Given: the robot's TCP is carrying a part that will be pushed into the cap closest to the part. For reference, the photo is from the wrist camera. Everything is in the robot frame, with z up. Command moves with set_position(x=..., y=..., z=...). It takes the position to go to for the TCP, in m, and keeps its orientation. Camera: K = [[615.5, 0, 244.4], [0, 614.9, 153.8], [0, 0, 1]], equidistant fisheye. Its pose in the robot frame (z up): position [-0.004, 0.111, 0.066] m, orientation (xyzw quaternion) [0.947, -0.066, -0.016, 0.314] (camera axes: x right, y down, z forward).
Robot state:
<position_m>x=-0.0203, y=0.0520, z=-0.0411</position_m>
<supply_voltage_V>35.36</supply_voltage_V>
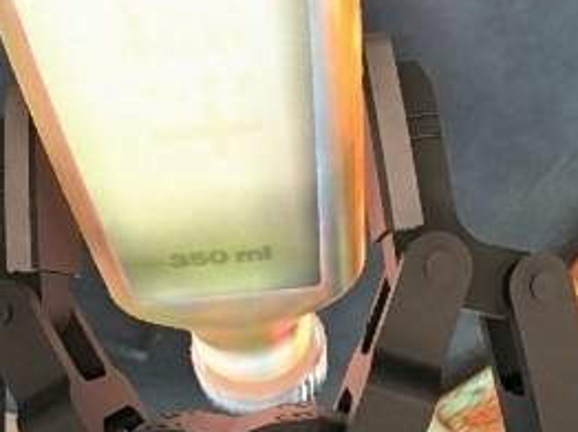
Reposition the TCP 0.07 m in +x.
set_position(x=0.0497, y=0.0520, z=-0.0411)
